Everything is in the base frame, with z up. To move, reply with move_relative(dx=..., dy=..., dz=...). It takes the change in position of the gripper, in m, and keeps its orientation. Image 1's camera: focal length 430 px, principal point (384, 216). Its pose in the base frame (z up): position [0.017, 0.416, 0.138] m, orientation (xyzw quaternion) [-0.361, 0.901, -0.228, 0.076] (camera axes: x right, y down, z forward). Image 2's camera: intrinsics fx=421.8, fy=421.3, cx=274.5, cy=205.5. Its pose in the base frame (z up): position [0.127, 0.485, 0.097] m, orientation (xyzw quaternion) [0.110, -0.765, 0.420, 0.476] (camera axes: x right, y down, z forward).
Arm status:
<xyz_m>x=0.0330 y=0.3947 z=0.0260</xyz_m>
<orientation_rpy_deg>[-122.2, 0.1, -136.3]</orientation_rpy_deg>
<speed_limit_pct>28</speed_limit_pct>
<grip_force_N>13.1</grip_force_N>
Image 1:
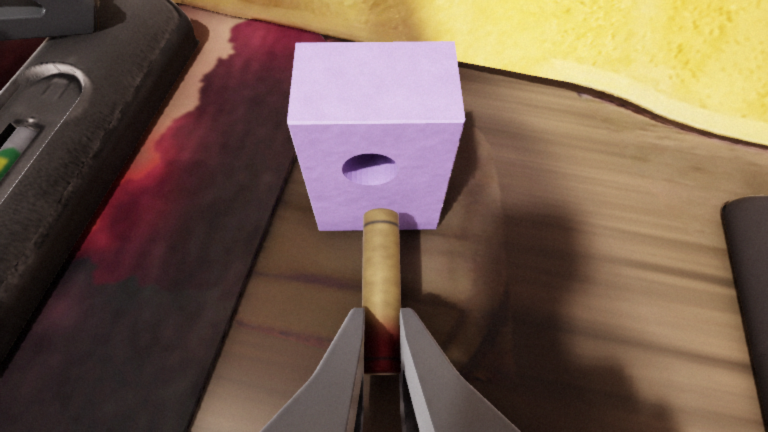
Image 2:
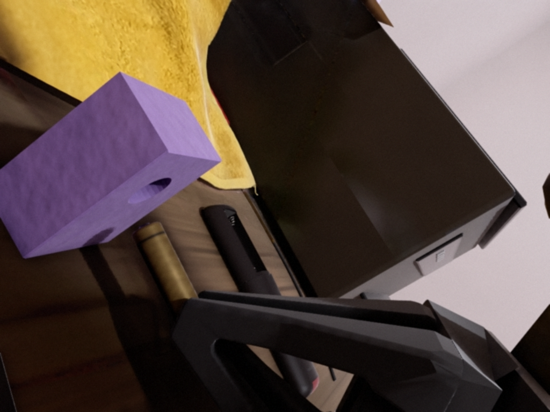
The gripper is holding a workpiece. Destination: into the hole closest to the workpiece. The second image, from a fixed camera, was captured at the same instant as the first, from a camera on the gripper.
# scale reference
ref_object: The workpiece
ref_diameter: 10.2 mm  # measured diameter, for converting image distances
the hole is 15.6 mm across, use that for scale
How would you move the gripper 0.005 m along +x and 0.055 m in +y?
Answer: move_relative(dx=0.0050, dy=0.0550, dz=0.0000)
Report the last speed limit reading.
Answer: 28%
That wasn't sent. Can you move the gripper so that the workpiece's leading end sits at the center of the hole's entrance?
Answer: move_relative(dx=0.0075, dy=-0.0033, dz=0.0098)
